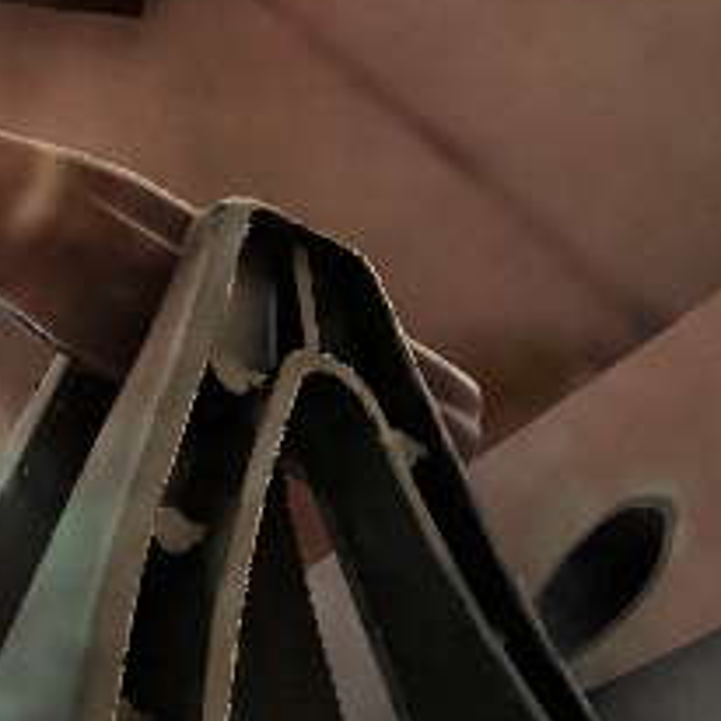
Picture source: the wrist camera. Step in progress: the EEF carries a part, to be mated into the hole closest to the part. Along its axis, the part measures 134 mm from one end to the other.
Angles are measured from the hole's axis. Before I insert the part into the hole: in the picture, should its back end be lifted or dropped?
Lifted

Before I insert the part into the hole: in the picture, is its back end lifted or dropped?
Dropped

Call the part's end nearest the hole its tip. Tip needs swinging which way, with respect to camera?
Toward the camera.

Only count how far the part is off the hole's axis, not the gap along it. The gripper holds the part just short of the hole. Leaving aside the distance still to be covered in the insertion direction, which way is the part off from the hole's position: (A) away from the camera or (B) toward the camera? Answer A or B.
A

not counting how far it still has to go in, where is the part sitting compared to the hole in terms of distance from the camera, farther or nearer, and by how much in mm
farther, 6 mm
